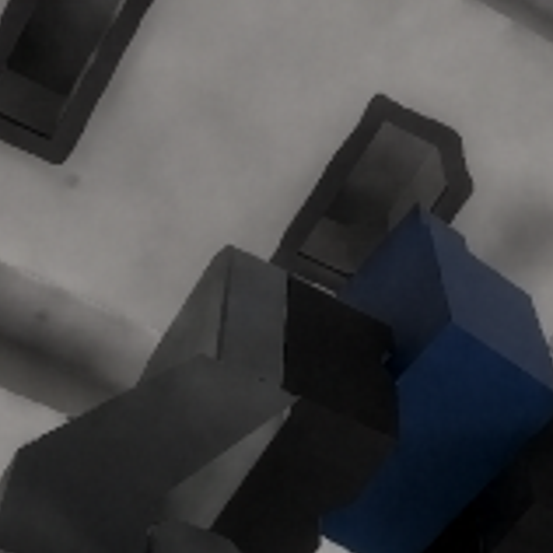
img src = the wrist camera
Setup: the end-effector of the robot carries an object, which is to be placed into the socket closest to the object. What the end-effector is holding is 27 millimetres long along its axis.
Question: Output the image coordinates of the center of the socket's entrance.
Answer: (379, 209)
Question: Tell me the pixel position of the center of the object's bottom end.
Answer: (392, 287)
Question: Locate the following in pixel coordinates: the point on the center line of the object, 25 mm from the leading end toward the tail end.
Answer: (420, 440)
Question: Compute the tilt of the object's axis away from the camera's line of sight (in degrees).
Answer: 29°
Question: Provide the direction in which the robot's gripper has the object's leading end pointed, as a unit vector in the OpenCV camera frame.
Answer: [-0.10, -0.41, 0.91]
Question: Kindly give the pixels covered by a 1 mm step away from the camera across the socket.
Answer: 8.2
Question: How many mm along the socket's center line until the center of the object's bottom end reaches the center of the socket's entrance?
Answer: 15.7 mm
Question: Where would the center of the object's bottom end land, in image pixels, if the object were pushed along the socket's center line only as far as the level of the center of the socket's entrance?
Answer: (384, 208)
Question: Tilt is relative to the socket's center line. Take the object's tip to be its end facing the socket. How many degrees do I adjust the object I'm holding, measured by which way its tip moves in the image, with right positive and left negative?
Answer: 2°
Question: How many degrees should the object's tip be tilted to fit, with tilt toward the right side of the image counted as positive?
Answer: 2°
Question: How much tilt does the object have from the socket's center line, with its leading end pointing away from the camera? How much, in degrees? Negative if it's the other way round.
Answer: 3
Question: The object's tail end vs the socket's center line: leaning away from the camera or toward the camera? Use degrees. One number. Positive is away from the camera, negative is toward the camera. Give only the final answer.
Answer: -3
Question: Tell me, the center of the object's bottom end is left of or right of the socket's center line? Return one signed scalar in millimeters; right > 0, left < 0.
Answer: 0.5
